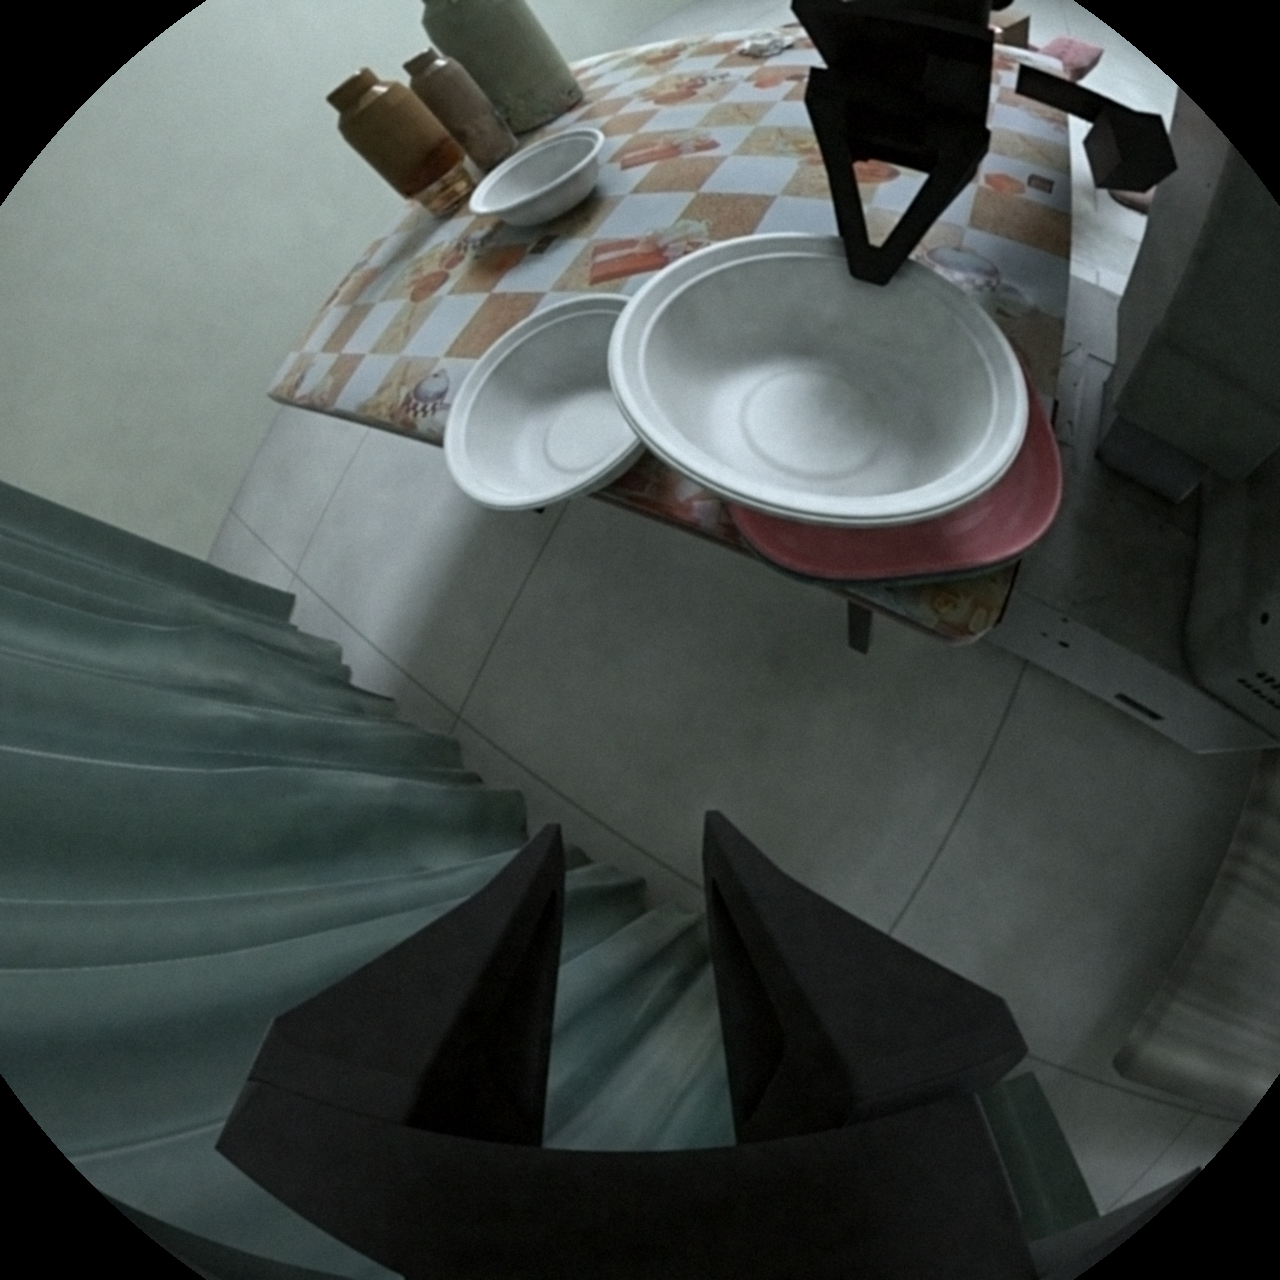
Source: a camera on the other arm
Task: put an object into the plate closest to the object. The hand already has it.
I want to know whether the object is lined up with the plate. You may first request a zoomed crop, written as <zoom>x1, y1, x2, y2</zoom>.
<zoom>450, 80, 1170, 800</zoom>
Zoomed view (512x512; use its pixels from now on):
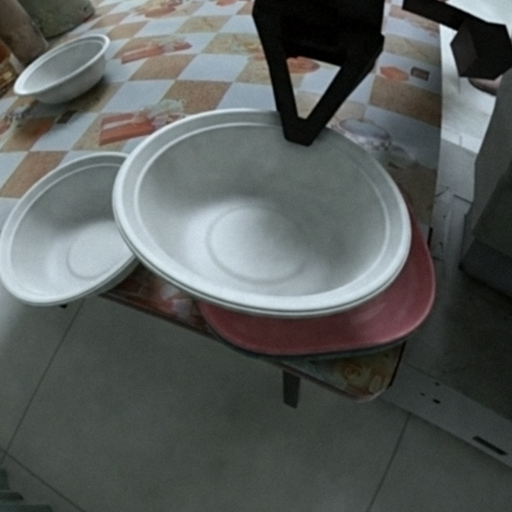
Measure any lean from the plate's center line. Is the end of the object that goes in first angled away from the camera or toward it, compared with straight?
toward
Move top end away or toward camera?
toward
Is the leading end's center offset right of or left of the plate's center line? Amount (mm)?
left, 27.5 mm
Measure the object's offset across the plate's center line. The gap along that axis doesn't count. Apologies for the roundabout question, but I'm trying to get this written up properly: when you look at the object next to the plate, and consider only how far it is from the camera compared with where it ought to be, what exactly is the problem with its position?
It's too close to the camera
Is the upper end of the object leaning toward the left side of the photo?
No
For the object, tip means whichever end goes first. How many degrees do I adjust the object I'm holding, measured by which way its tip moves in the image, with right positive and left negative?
10.7°
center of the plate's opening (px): (307, 233)
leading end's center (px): (259, 241)
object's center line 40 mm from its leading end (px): (266, 186)
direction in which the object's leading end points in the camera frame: [0.19, 0.29, 0.94]
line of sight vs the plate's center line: 36.4°
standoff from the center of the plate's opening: 15.5 mm
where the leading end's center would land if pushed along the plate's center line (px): (262, 257)
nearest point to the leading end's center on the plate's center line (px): (307, 217)
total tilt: 11.9°
